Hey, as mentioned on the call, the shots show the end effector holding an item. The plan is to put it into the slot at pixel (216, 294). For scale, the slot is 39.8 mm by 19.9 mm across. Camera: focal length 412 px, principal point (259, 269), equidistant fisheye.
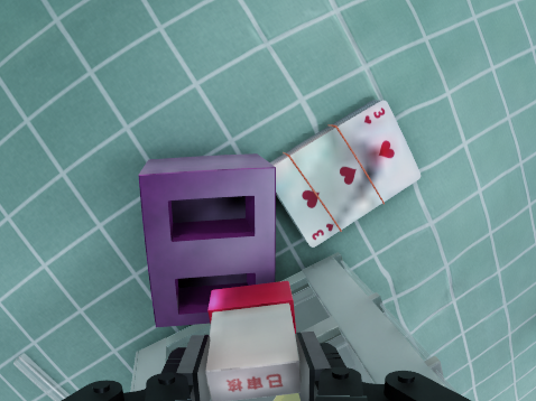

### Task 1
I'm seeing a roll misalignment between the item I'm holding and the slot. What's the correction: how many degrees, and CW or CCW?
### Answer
7° CW

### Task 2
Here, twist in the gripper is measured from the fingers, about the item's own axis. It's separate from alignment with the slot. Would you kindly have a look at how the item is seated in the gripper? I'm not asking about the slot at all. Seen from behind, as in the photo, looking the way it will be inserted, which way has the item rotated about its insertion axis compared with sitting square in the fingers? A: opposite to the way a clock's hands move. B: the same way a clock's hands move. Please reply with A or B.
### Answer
A

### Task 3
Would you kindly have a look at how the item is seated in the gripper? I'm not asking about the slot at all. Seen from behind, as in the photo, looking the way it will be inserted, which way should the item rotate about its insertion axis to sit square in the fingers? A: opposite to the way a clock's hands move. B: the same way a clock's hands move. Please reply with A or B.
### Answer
B

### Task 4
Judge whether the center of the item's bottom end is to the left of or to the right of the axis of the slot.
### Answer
Right

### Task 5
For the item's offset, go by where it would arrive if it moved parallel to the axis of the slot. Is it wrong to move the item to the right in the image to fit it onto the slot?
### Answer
Yes

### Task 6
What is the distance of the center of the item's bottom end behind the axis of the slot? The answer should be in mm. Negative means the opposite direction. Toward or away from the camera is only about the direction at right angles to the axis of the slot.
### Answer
4.7

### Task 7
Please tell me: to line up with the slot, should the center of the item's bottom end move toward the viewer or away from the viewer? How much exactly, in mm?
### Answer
Toward, 4.7 mm

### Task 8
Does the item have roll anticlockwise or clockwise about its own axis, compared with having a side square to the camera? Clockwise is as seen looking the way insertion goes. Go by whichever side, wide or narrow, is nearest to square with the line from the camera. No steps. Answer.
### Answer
Anticlockwise

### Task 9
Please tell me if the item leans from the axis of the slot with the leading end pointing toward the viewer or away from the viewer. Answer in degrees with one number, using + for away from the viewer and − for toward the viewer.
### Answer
2

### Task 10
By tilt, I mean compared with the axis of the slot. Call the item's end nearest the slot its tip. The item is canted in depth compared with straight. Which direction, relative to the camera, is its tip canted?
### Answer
Away from the camera

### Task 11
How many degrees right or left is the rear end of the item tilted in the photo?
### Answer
8° left.

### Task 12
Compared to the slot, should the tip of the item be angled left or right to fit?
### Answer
Left.
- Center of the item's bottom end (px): (252, 301)
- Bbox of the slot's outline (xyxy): [174, 272, 255, 314]
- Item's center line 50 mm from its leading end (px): (253, 360)
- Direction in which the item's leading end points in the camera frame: [-0.03, -0.39, 0.92]
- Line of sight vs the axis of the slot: 27°
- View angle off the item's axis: 27°
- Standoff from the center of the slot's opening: 7.9 mm
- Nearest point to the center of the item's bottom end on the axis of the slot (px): (217, 301)
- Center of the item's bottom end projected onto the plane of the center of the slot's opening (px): (249, 294)
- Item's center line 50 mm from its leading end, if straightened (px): (272, 360)
